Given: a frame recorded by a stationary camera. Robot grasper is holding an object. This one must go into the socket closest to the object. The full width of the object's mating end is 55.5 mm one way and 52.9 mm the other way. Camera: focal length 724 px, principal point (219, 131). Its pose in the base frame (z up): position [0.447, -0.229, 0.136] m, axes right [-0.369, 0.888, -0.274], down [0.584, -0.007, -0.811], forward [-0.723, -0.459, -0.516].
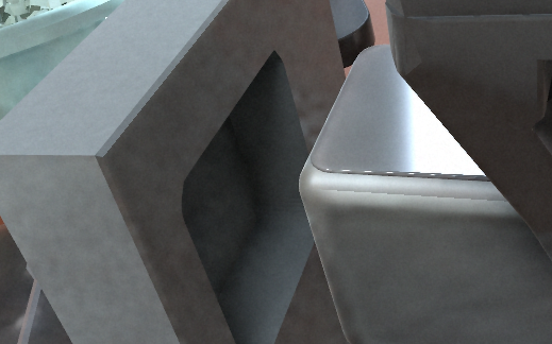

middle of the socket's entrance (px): (266, 207)
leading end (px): (349, 191)
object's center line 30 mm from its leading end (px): (488, 195)
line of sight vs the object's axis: 73 degrees
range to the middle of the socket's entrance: 15.9 cm
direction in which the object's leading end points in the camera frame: [-0.89, 0.01, 0.46]
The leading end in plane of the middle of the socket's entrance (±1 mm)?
no
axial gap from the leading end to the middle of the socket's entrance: 13.9 mm
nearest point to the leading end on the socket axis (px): (327, 210)
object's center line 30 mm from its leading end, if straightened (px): (488, 196)
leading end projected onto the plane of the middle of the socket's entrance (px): (292, 190)
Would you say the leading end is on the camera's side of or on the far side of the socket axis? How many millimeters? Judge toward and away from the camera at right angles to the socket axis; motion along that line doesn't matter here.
far side, 15.5 mm
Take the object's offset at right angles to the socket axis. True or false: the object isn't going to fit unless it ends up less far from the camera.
True
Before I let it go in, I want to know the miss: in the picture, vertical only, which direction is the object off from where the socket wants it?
Up
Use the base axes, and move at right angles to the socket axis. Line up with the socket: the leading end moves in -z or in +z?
+z
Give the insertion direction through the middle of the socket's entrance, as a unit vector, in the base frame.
[0.00, -1.00, 0.00]
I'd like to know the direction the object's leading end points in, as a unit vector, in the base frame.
[0.00, -1.00, -0.01]
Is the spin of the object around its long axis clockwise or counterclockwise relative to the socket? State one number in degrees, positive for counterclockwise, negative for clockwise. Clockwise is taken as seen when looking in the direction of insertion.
1
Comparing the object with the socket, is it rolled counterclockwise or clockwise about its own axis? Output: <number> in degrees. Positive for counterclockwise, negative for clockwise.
1
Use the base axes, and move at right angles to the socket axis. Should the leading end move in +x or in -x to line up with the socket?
+x
